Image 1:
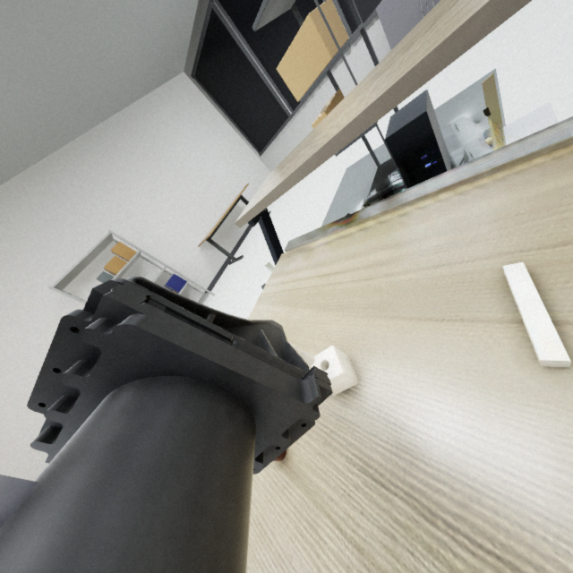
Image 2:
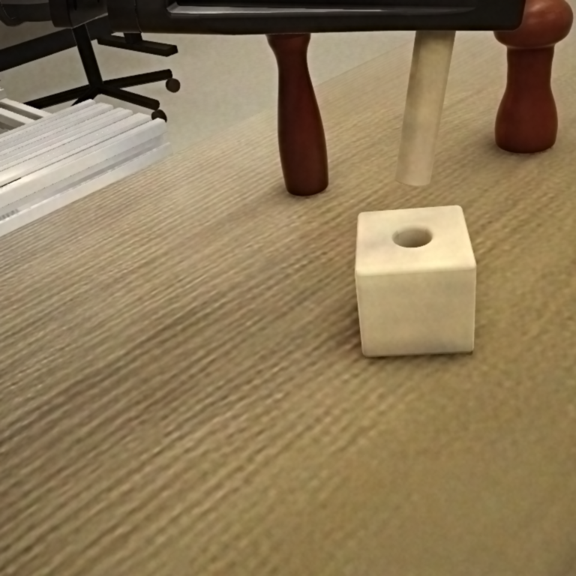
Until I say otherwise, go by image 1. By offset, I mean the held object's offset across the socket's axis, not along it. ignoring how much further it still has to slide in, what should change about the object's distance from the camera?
make it closer

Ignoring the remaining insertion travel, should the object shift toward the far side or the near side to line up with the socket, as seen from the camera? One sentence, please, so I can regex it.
It should shift toward the near side.

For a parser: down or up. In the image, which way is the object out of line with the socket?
down

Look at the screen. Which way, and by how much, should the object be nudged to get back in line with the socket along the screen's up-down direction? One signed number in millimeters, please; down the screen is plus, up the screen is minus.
-3 mm

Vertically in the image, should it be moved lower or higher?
Higher

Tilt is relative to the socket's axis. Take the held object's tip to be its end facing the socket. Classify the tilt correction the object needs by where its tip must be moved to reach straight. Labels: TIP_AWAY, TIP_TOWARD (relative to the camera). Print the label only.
TIP_AWAY
